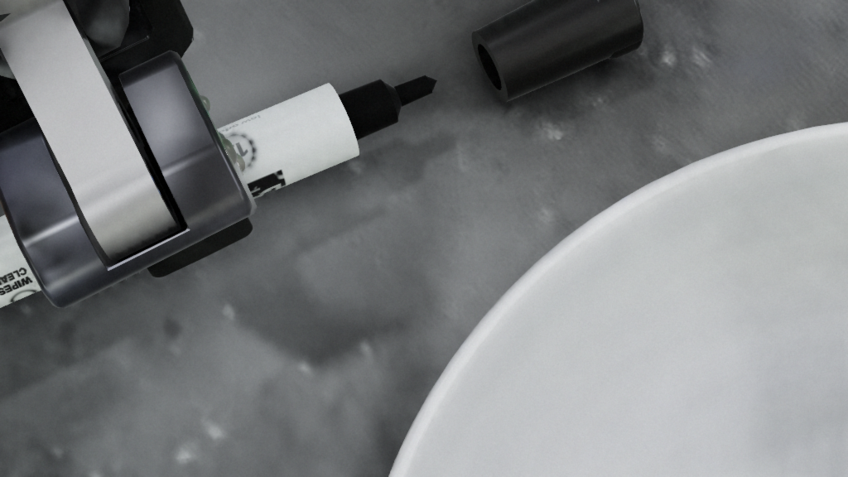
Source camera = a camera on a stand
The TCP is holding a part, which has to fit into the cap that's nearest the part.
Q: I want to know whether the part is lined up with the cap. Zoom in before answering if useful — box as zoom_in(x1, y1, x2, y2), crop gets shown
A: zoom_in(310, 0, 600, 290)
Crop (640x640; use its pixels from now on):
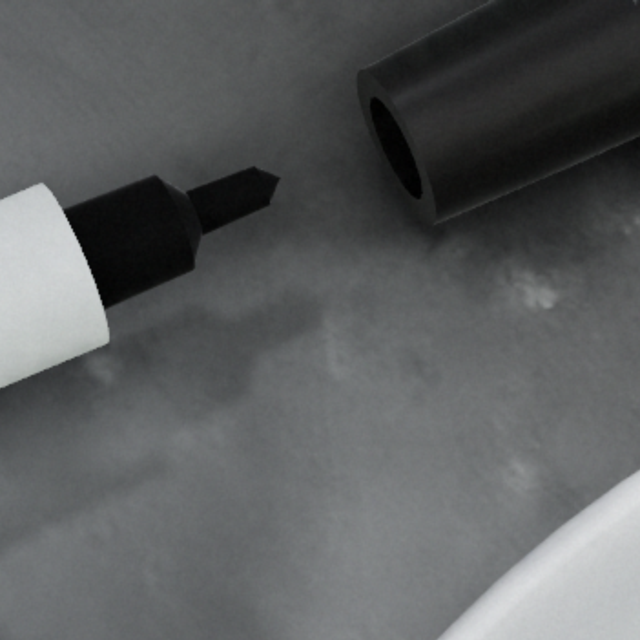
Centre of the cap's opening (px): (395, 148)
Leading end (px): (280, 177)
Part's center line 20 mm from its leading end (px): (83, 259)
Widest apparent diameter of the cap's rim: 112 px
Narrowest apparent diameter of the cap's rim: 25 px
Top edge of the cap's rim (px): (371, 96)
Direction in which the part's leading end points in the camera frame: [0.90, -0.39, 0.17]
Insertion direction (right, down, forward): [0.89, -0.44, 0.12]
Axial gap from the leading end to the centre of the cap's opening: 12 mm
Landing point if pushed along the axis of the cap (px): (393, 123)
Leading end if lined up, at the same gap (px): (284, 201)

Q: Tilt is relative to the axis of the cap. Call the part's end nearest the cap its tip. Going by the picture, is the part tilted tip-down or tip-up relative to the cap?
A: tip-down

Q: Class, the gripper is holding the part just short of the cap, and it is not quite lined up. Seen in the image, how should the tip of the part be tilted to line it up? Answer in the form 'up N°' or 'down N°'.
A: up 3°

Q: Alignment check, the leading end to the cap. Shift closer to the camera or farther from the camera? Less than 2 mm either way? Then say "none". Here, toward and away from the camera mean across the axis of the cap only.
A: Farther

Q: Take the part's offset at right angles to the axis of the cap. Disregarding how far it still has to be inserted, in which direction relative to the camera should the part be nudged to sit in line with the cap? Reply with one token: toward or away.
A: away
